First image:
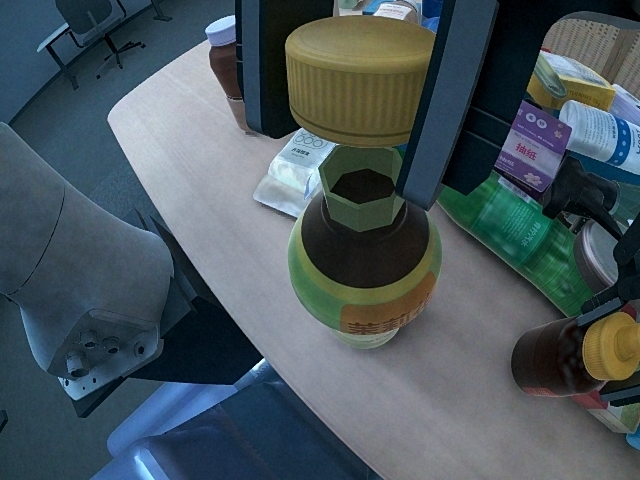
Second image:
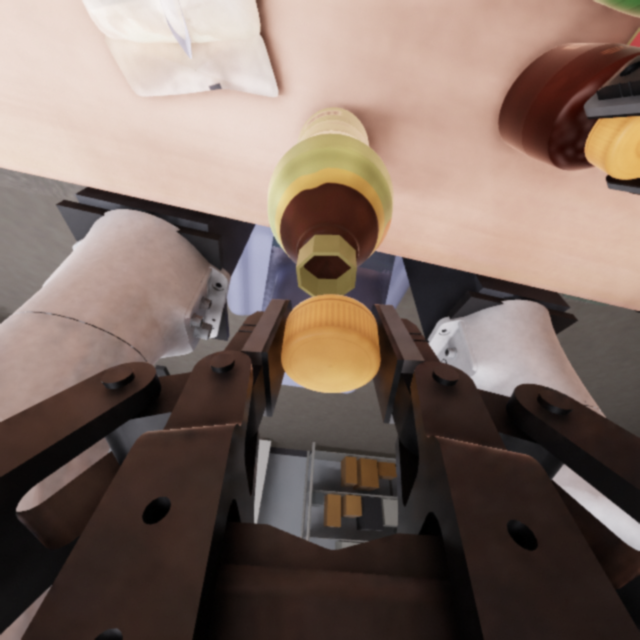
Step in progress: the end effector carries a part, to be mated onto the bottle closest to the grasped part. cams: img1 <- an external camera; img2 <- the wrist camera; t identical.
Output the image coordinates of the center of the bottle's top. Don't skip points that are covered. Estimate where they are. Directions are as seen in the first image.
(362, 170)
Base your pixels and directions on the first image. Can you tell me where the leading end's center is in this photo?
(365, 104)
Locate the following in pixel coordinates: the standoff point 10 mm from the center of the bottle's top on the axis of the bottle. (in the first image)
(361, 146)
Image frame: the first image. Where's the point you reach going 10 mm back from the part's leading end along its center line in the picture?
(366, 62)
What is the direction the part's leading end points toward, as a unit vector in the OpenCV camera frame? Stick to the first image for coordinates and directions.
[0.07, 0.54, 0.84]
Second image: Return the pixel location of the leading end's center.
(330, 329)
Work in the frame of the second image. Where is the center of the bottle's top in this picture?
(326, 277)
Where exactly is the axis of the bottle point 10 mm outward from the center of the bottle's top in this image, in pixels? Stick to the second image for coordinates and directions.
(325, 294)
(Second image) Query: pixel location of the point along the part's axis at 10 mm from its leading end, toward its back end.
(330, 351)
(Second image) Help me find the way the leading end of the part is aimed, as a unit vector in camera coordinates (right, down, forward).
[0.05, -0.65, 0.76]
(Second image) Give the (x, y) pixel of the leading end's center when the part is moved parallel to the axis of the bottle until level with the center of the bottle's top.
(332, 281)
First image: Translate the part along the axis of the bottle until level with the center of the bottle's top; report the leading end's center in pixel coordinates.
(367, 178)
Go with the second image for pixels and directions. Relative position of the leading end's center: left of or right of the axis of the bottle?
right
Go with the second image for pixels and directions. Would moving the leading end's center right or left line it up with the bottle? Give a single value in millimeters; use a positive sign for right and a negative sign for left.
-2.7
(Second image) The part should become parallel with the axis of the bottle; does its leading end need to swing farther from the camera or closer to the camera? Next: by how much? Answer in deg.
8° closer
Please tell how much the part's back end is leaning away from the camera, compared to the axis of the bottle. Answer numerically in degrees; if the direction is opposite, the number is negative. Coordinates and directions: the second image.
-8
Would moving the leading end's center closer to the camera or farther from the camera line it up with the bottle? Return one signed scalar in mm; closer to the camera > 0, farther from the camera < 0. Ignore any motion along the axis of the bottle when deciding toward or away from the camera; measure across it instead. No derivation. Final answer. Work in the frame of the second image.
1.8
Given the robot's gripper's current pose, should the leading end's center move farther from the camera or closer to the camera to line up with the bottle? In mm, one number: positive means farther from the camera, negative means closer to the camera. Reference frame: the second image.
-1.8
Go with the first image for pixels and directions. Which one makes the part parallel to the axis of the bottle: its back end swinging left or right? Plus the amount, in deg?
4° left
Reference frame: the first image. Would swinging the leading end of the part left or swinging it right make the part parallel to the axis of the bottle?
right
